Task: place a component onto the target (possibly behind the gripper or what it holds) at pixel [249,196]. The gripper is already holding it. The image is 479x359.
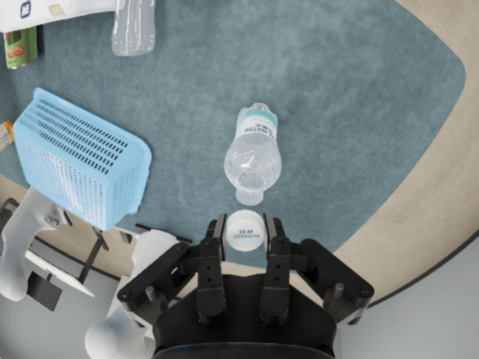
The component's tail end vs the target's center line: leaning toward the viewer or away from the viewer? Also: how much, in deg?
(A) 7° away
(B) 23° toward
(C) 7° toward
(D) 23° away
B
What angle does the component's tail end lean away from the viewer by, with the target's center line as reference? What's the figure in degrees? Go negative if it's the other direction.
-23
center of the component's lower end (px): (245, 226)
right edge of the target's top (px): (263, 197)
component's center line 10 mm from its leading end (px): (245, 233)
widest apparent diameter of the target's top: 27 px
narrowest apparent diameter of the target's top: 19 px
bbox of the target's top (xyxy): [235, 186, 263, 205]
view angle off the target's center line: 46°
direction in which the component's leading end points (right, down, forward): [0.03, -0.33, 0.94]
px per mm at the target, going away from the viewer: 0.8
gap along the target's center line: 33.5 mm
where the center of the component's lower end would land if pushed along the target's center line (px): (248, 196)
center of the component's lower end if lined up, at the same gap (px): (245, 226)
